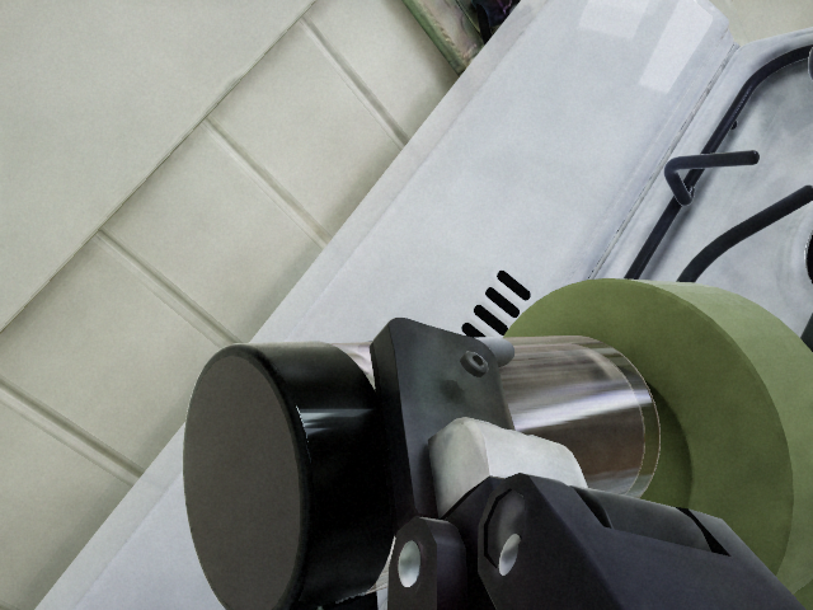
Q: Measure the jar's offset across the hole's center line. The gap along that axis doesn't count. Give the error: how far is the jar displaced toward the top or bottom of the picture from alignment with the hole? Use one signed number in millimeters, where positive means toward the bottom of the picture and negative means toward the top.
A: -8.8 mm
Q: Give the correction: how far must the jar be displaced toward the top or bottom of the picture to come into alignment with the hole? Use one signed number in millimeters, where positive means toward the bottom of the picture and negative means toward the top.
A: +8.8 mm
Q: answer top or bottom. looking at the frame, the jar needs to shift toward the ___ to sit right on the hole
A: bottom
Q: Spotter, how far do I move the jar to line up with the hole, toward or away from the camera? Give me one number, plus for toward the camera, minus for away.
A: -4.8 mm
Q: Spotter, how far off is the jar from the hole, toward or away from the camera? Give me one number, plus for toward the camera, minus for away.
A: +4.8 mm
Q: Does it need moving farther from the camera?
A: Yes.
